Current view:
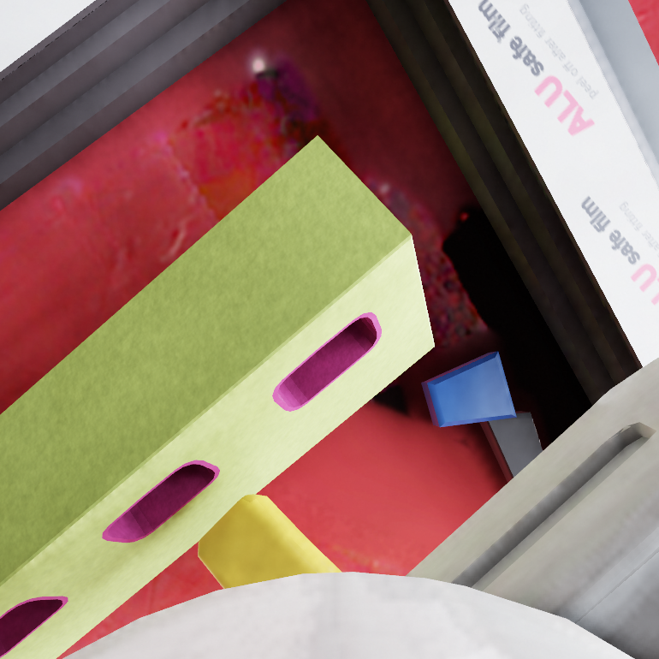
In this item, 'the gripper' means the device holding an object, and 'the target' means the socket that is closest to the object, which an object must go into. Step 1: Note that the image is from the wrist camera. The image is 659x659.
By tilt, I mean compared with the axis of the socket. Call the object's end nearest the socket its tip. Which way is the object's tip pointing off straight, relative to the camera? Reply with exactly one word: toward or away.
toward

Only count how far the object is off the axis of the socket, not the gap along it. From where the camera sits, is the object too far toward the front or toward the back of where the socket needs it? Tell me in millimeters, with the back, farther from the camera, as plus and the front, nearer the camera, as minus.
+7.5 mm

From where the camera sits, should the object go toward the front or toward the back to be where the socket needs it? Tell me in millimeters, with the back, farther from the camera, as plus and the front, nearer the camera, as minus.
-7.5 mm

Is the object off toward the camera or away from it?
away

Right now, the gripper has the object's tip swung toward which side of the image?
Left

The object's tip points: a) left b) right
a

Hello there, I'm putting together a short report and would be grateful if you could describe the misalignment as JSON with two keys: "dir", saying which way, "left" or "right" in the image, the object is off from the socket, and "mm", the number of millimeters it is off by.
{"dir": "right", "mm": 12.9}

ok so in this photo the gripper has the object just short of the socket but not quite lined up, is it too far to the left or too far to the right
too far to the right
